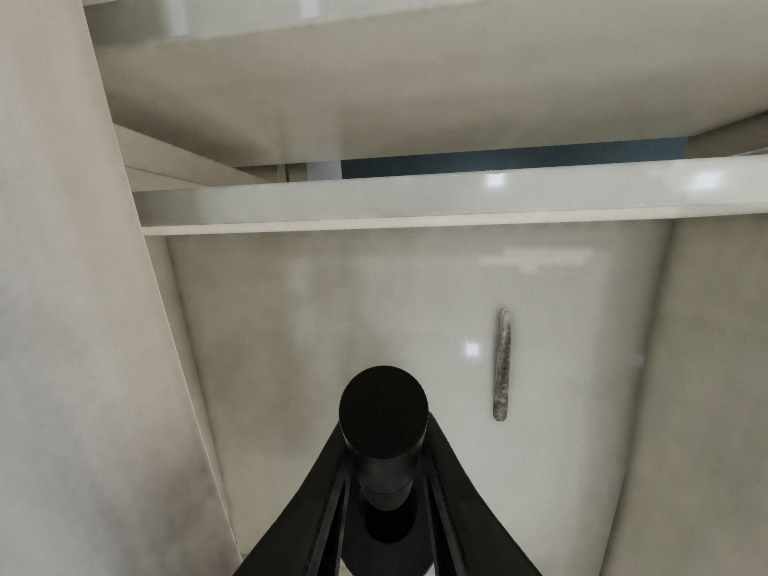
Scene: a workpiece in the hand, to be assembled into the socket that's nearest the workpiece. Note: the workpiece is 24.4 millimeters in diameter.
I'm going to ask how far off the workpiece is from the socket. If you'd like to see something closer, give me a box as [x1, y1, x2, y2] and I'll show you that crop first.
[290, 356, 510, 576]
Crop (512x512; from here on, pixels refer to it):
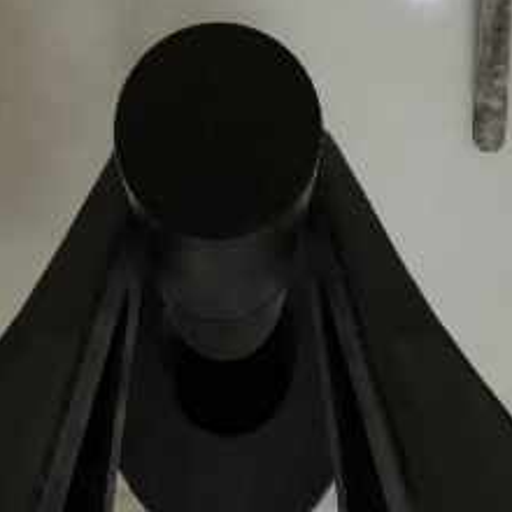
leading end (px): (224, 278)
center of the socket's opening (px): (228, 335)
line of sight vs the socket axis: 11°
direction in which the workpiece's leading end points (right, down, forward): [0.02, 0.77, 0.63]

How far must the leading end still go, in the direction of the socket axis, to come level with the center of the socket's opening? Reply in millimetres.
Hard to tell when looking along the axis: about 0 to 8 mm. A side view would settle it.
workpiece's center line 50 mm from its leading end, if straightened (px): (215, 174)
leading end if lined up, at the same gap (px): (227, 329)
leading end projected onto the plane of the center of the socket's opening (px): (224, 285)

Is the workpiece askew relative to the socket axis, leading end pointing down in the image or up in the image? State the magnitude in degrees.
up, 2°

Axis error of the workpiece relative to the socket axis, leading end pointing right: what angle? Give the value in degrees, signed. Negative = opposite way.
-1

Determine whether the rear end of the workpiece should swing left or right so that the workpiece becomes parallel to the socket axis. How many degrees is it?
left, 1°

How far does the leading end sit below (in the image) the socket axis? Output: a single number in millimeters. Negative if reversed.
-7.8

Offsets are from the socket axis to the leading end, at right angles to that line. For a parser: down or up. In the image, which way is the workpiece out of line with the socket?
up
